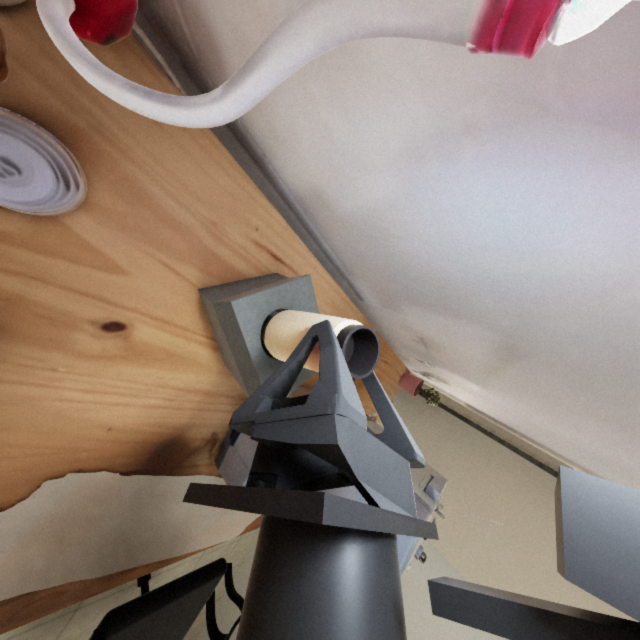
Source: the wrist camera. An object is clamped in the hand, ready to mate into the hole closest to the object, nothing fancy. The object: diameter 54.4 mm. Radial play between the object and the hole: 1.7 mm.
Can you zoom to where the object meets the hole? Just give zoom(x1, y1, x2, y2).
zoom(220, 210, 420, 410)
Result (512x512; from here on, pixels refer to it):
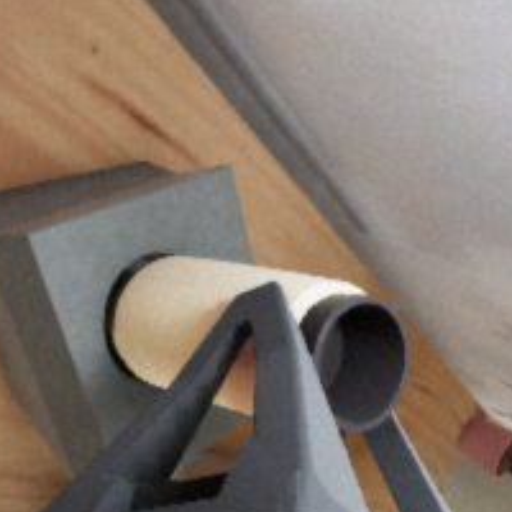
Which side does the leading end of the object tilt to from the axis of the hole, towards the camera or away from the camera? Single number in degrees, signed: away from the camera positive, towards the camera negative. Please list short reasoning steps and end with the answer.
If it were straight, the object would be seen about 40° from end-on
It's seen about 26° from end-on
Its tail end leans 40 - 26 = 14° towards the camera, so its leading end points away from the camera
Answer: 14
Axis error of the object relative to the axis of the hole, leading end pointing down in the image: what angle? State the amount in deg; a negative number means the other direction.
-3
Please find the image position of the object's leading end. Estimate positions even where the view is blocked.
[170, 319]
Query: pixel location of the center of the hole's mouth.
[160, 318]
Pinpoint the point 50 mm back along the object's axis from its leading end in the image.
[232, 334]
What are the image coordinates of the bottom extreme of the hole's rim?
[152, 384]
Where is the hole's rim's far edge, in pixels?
[207, 323]
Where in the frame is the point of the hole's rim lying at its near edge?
[104, 311]
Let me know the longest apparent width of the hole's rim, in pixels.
133 px
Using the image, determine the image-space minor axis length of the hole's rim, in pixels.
104 px
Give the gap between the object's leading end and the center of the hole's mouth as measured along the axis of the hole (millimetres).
8.5 mm
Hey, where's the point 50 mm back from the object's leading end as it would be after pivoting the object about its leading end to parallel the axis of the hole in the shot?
[259, 330]
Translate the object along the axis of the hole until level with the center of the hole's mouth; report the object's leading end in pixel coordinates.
[158, 318]
